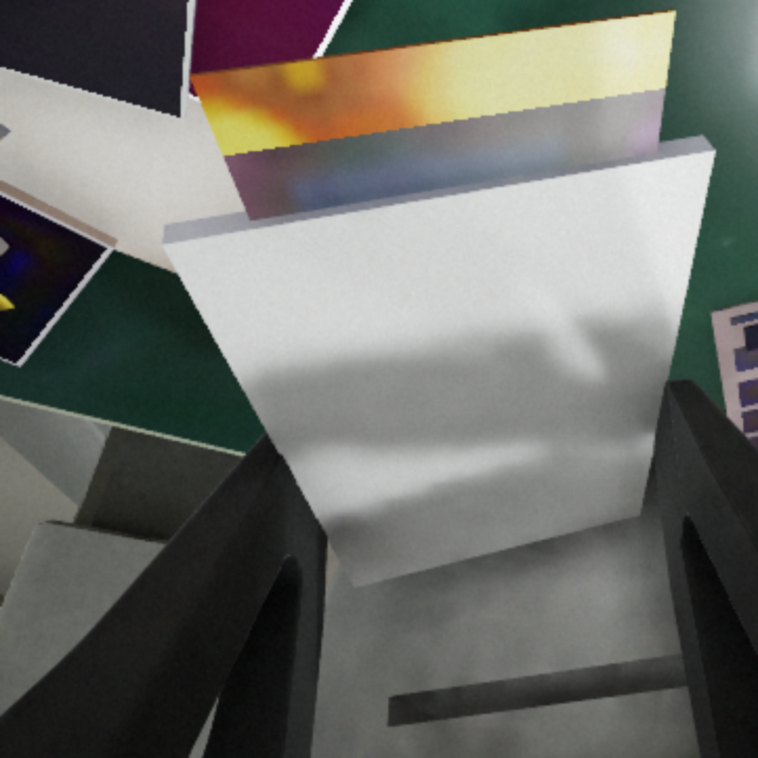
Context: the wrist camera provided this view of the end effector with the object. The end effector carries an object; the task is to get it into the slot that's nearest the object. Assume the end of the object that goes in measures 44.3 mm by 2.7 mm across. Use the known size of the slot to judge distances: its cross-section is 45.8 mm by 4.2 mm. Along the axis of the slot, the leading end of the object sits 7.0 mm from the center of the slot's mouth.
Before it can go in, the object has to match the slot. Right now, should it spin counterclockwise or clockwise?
clockwise

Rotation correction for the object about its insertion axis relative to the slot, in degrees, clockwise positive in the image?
+12

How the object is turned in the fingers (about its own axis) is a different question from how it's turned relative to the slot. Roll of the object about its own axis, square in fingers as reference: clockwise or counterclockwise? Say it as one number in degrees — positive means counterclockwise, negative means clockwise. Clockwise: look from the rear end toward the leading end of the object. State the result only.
11

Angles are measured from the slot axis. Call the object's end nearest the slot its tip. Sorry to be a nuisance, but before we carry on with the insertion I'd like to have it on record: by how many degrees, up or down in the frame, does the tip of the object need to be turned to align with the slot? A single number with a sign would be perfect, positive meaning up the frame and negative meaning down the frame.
+4°

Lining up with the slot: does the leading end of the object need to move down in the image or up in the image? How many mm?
Down, 20 mm

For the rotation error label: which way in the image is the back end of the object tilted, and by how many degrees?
Right, 18°

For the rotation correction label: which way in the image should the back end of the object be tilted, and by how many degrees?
Left, 18°

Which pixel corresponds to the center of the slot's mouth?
(534, 691)

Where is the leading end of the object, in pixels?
(499, 542)

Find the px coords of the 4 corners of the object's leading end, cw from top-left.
(356, 570), (630, 502), (636, 516), (357, 586)

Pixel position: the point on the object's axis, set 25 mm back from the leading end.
(489, 451)

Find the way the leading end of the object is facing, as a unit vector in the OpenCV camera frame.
[0.01, 0.64, 0.77]

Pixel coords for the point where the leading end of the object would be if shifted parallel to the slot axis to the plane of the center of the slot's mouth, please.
(515, 559)
